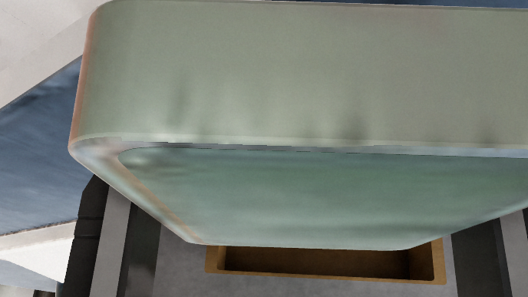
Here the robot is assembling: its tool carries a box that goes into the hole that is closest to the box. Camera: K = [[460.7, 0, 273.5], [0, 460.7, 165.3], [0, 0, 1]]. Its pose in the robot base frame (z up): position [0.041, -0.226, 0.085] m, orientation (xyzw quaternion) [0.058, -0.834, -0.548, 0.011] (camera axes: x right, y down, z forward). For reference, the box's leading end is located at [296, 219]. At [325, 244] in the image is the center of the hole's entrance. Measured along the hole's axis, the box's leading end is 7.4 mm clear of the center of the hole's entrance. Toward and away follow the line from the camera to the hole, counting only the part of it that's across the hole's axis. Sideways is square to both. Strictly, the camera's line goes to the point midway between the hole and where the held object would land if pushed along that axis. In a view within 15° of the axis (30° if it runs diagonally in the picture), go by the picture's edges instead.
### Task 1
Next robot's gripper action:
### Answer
Tilt the box's tail end 2 degrees to the left and 7 degrees further from the camera, pivoting on its leading end. Shift the box 12 mm to the right and 3 mm nearer to the camera. Then slide it straight in.
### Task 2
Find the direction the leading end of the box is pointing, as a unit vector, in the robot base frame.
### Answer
[-0.09, 0.99, -0.13]
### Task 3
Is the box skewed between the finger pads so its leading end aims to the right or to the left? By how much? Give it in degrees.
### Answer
0 degrees
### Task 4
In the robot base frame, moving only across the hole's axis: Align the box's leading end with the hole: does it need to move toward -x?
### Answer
yes
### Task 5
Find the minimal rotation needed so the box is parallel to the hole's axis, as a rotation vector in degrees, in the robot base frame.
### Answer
[7, 1, 0]
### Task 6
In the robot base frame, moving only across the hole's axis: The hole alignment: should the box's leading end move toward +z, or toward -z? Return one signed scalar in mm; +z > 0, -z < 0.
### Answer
6
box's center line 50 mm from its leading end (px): [310, 185]
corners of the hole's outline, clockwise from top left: [222, 209], [429, 219], [434, 281], [216, 270]
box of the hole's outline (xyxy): [216, 209, 434, 281]
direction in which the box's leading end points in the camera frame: [-0.02, 0.28, 0.96]
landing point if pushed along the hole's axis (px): [295, 225]
